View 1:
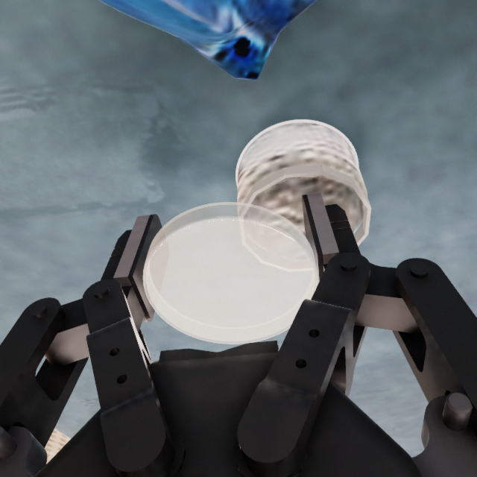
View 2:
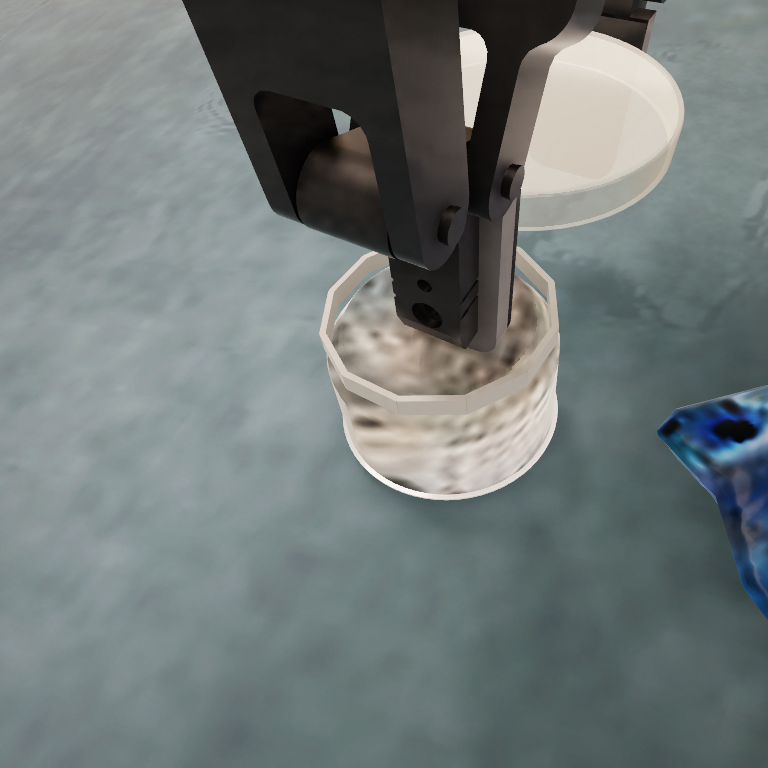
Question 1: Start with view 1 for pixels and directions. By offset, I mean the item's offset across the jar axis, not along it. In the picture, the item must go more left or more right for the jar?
More right
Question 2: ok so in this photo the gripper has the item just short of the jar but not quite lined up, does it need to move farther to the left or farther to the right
farther to the right
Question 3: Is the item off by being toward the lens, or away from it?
Toward the lens, 4.1 mm.
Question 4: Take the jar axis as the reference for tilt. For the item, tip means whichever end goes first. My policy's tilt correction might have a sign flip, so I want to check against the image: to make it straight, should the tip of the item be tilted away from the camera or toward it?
The tip should be tilted toward the camera.
